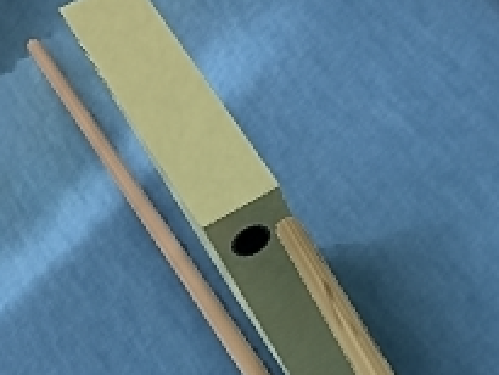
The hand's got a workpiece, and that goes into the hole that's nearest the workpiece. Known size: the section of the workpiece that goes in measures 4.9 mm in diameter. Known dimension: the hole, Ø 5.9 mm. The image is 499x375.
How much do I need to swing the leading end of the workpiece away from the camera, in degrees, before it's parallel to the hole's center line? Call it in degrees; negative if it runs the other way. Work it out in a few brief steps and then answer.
Leading end at [286, 224]
20 mm back along its center line: [343, 321]
If it were straight, that would be at [351, 318]
The difference has a component of 1.9 px towards the camera
At about 3.58 px/mm, that's 1.9 / 3.58 = 0.5 mm
Its tail end leans asin(0.5 / 20) = 1° that way, so its leading end points away from the camera
Final answer: -1

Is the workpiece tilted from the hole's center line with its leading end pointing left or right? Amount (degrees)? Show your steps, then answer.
Leading end at [286, 224]
20 mm back along its center line: [343, 321]
If it were straight, that would be at [351, 318]
The difference has a component of 8.4 px left
At about 6.82 px/mm, that's 8.4 / 6.82 = 1.2 mm
Its tail end leans asin(1.2 / 20) = 3° that way, so its leading end points right
Final answer: 3 deg right

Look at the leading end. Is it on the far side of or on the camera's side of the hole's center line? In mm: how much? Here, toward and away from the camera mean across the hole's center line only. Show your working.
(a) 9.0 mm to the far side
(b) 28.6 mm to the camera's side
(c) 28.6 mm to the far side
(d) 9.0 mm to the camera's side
Leading end at [286, 224], hole at [251, 241]
Gap along the axis ≈ 7.8 mm
Pushed straight in, it lands at [262, 189]
Its miss has a component of 37.2 px towards the camera
Scale that way ≈ 4.13 px/mm
Offset = 37.2 / 4.13 = 9.0 mm
Final answer: d

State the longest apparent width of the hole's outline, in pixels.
36

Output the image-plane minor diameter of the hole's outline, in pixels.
23

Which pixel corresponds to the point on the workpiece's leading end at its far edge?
[291, 231]

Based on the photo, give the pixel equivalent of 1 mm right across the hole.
6.1

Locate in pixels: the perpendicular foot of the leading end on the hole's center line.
[273, 274]
